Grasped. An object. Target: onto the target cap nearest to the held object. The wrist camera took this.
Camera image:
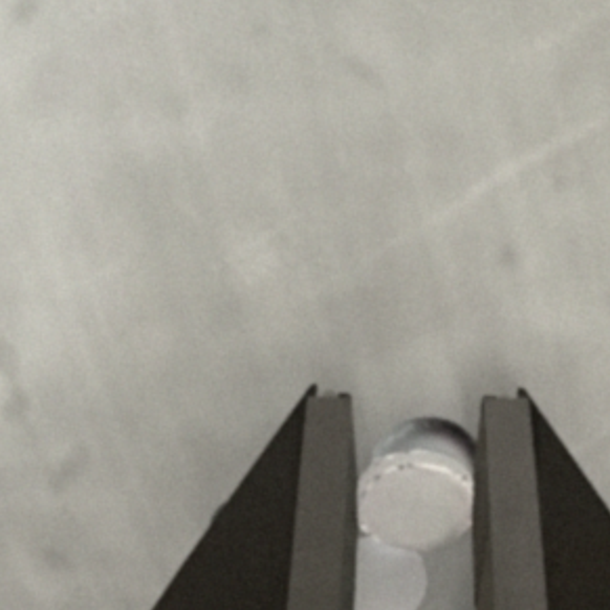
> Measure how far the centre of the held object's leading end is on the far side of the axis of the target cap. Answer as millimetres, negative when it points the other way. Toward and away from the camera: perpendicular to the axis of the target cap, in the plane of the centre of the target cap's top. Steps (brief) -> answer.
Leading end at [415, 498], target cap at [427, 474]
Gap along the axis ≈ 10.9 mm
Pushed straight on, it lands at [412, 467]
Its miss has a component of 9.5 px nearer to the camera
Scale that way ≈ 5.28 px/mm
Offset = 9.5 / 5.28 = 1.8 mm
Answer: -1.8
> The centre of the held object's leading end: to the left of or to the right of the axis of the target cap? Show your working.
Leading end at [415, 498], target cap at [427, 474]
Gap along the axis ≈ 10.9 mm
Pushed straight on, it lands at [412, 467]
Its miss has a component of 14.3 px to the left
Scale that way ≈ 5.95 px/mm
Offset = 14.3 / 5.95 = 2.4 mm
Answer: left
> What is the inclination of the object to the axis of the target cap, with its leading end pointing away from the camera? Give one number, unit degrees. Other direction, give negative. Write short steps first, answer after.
Leading end at [415, 498]
10 mm back along its center line: [418, 542]
If it were straight, that would be at [418, 531]
The difference has a component of 12.1 px further from the camera
At about 5.76 px/mm, that's 12.1 / 5.76 = 2.1 mm
Its back end leans asin(2.1 / 10) = 12° that way, so its leading end points nearer to the camera
Answer: -12
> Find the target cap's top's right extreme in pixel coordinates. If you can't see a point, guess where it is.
[485, 468]
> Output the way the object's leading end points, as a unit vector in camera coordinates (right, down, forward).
[-0.04, -0.51, 0.86]
